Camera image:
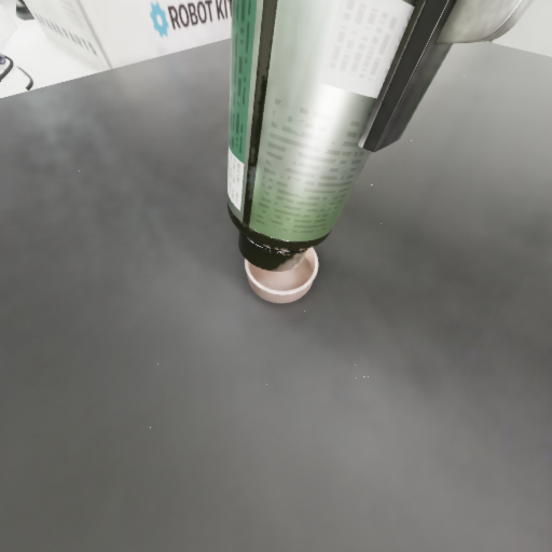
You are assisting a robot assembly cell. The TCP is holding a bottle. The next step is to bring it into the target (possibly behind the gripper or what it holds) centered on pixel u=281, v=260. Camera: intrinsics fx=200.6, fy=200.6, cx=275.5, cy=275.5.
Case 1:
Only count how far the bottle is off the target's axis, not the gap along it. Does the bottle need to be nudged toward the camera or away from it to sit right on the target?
Toward it
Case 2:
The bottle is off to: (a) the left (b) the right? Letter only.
a
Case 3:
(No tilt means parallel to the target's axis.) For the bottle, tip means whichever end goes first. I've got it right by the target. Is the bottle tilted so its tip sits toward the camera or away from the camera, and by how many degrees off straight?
Tip toward the camera, 12°
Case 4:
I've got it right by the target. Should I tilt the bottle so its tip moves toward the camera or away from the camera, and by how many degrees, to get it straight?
Tip away from the camera, 12°
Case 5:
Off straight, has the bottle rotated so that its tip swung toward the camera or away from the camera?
Toward the camera
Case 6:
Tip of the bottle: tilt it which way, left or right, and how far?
9° to the right
